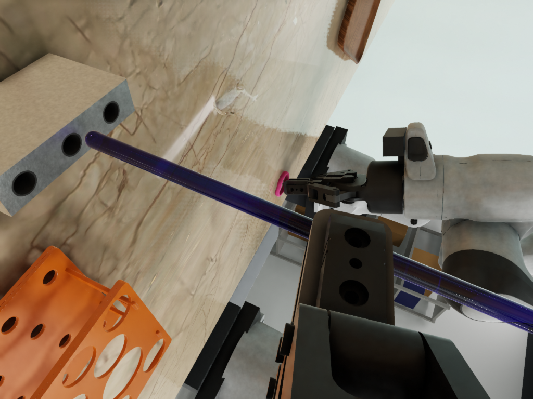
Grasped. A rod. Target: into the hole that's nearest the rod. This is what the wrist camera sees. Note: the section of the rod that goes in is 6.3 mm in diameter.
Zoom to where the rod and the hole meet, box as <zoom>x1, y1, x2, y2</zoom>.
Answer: <zoom>50, 80, 160, 190</zoom>
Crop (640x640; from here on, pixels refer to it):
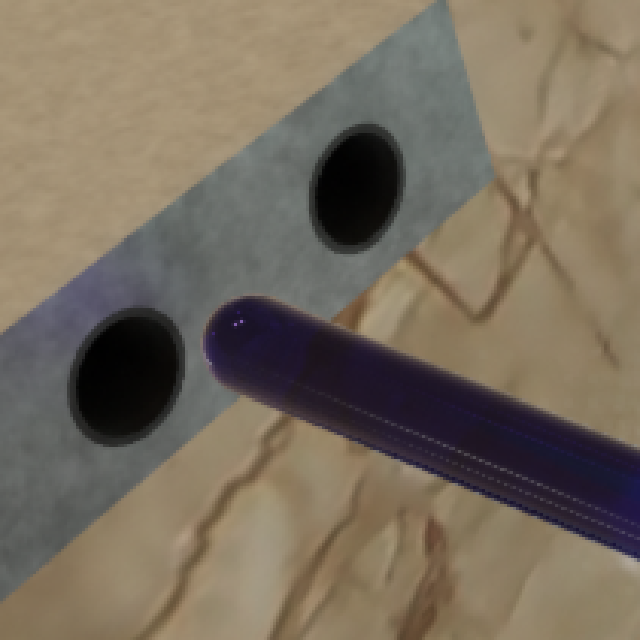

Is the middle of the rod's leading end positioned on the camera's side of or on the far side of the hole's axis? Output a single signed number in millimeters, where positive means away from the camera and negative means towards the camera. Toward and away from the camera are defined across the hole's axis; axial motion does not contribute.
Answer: 2.8

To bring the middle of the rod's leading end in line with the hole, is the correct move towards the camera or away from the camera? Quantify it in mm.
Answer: towards, 2.8 mm

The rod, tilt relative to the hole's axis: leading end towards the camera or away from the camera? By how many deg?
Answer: towards, 0.6°

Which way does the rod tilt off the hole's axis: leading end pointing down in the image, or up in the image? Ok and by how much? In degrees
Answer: up, 1.0°

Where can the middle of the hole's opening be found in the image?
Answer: (128, 377)

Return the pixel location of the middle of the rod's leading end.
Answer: (218, 330)

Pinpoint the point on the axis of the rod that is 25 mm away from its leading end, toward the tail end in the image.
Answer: (551, 467)

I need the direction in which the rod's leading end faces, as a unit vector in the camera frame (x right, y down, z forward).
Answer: [-0.90, -0.36, 0.25]

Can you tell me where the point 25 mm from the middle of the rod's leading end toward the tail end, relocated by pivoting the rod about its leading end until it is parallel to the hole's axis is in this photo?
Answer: (552, 459)

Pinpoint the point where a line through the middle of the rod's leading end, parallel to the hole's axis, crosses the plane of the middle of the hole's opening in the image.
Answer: (189, 319)

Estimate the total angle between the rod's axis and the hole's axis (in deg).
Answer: 1.2°
